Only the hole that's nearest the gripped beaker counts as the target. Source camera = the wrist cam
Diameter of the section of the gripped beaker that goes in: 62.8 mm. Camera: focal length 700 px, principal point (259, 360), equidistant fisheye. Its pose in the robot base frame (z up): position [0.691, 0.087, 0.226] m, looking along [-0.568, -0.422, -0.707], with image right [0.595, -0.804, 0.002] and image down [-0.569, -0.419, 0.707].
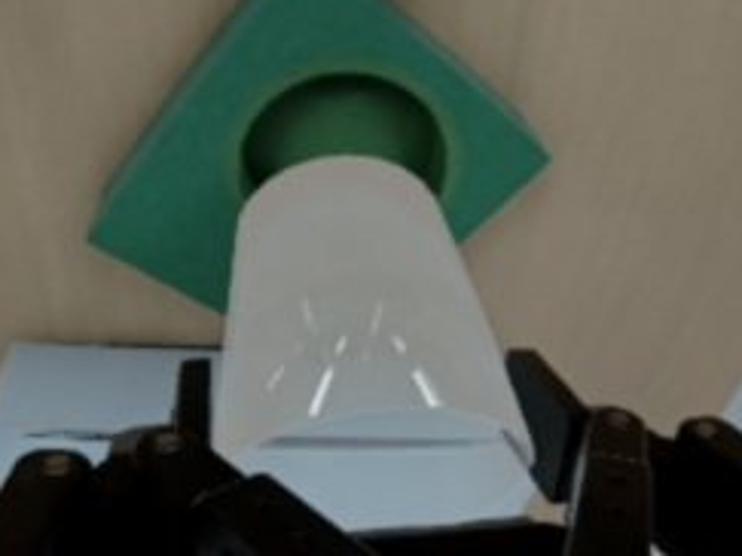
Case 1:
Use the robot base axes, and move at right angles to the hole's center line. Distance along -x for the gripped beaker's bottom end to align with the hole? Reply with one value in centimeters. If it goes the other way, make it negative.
-0.9
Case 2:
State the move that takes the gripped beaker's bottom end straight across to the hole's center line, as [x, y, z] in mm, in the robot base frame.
[8.6, 2.4, 0.0]
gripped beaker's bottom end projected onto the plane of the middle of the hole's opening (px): (332, 192)
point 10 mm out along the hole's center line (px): (347, 186)
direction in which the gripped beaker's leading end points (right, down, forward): [-0.03, -0.82, 0.58]
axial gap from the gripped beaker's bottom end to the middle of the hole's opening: 2.5 cm
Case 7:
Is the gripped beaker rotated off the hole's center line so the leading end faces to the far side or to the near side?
near side
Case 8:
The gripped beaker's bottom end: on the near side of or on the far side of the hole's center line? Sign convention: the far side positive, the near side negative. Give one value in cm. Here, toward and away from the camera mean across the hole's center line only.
0.7
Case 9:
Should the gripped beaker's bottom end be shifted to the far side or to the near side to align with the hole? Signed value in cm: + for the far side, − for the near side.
-0.7
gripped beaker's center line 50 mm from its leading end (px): (359, 379)
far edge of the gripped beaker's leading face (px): (351, 301)
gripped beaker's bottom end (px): (339, 236)
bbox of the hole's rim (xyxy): [237, 71, 447, 254]
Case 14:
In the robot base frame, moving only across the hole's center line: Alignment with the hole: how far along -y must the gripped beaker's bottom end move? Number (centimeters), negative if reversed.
-0.2
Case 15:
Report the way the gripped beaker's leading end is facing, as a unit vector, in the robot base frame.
[0.12, 0.12, -0.99]
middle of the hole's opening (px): (344, 170)
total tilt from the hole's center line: 9.8°
